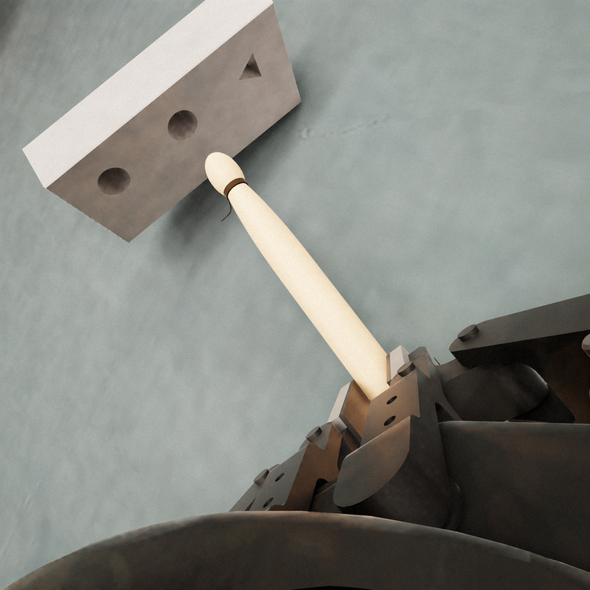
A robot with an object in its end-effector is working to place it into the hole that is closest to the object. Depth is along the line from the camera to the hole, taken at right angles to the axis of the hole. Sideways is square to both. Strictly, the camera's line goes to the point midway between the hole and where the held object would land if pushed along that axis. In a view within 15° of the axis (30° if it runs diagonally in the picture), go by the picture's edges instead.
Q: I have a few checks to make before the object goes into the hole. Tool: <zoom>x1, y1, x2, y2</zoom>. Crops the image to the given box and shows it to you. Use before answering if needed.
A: <zoom>150, 70, 320, 240</zoom>
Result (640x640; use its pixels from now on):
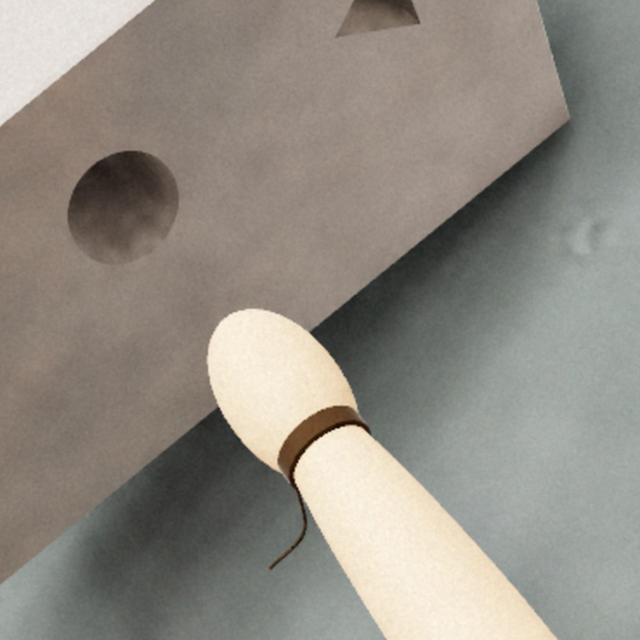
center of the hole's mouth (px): [124, 209]
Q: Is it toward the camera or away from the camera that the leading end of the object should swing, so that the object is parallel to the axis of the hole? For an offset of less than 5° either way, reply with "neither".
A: away
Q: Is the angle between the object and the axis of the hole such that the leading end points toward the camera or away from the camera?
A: toward
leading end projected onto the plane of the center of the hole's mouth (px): [117, 197]
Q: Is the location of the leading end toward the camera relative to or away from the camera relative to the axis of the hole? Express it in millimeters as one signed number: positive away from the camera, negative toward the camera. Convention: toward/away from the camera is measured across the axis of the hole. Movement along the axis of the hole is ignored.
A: -2
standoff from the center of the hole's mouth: 28 mm
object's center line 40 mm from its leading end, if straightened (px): [418, 538]
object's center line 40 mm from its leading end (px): [419, 574]
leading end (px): [230, 325]
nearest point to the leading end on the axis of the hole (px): [236, 336]
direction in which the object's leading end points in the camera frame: [-0.58, -0.78, 0.22]
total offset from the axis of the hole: 2 mm
